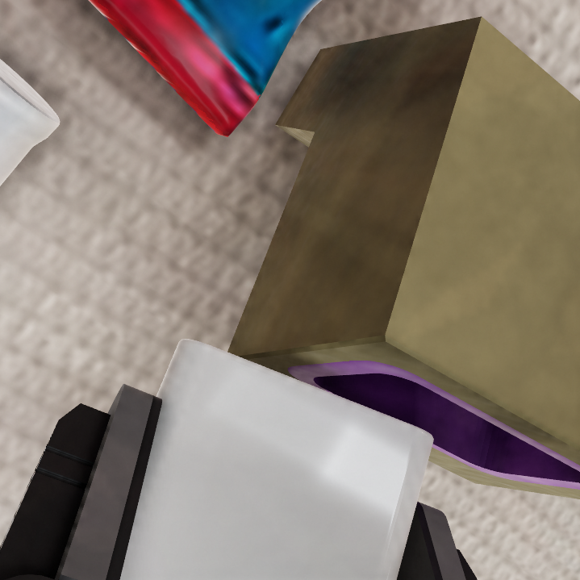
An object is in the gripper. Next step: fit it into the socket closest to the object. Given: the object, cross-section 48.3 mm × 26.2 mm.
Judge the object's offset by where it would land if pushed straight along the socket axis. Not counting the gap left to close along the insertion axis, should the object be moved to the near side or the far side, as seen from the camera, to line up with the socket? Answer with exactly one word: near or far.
far
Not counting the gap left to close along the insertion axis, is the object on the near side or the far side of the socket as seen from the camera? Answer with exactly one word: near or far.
near
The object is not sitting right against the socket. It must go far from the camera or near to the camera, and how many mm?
Far from the camera, by 3.7 mm.
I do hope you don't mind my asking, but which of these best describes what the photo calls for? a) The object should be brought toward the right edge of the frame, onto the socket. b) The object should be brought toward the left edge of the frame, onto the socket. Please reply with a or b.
a
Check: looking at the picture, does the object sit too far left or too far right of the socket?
Too far left
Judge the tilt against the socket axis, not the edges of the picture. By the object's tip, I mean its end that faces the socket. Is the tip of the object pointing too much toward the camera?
Yes
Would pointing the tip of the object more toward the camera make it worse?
Yes
